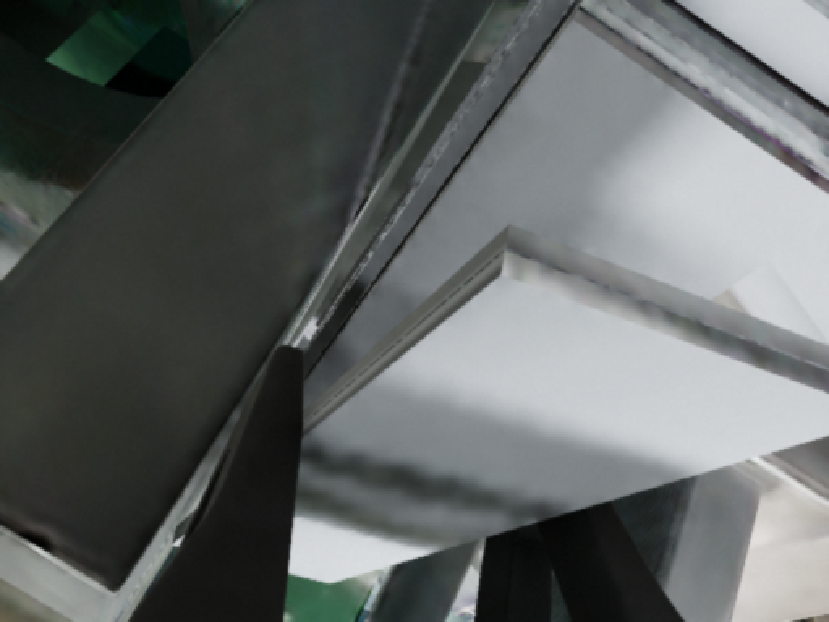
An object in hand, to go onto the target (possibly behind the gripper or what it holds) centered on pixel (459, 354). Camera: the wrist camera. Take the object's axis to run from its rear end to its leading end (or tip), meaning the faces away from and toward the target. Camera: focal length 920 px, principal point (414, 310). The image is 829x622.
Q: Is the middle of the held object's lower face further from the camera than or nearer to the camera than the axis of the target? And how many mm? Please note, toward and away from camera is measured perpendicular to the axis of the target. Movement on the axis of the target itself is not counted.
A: 2.6 mm nearer
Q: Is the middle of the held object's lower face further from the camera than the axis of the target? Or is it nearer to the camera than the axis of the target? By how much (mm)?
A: 2.6 mm nearer
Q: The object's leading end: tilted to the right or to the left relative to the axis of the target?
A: Left
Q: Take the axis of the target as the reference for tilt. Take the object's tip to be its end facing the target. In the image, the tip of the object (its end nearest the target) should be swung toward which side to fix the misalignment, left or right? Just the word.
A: right
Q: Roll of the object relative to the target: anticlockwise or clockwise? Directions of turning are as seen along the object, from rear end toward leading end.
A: Clockwise
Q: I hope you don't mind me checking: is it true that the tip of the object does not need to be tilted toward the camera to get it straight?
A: Yes
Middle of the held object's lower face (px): (376, 482)
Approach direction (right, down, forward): [0.41, -0.73, 0.54]
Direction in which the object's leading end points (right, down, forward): [0.17, -0.89, 0.43]
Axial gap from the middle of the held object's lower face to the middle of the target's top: 28.1 mm
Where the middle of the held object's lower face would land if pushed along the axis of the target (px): (450, 340)
